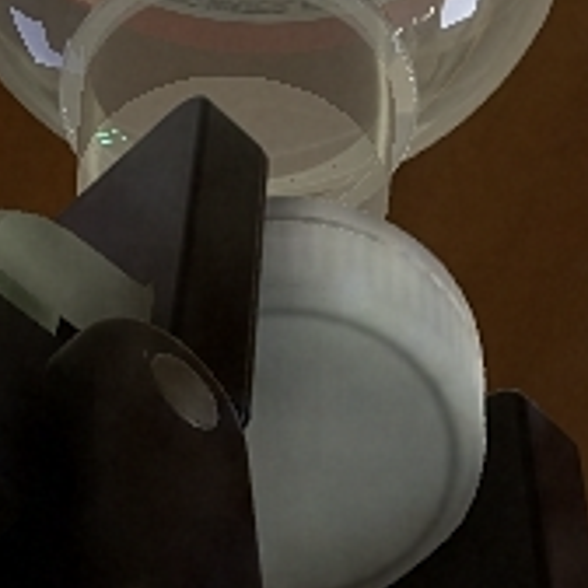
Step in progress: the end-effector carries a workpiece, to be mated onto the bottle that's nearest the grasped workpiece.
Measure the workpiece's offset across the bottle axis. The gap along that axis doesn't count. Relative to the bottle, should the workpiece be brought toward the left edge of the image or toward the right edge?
It should be brought toward the left edge.
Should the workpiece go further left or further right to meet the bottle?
left
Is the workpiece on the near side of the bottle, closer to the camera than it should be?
No
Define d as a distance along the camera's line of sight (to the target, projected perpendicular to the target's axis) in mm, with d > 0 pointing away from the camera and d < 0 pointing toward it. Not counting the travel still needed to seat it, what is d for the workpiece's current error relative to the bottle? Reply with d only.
1.5
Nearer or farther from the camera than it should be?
farther
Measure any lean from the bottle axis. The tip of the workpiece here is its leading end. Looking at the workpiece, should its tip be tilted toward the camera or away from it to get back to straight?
toward
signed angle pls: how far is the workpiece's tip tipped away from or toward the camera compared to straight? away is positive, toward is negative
+15°
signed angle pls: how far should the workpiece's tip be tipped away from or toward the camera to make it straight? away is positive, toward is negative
-15°
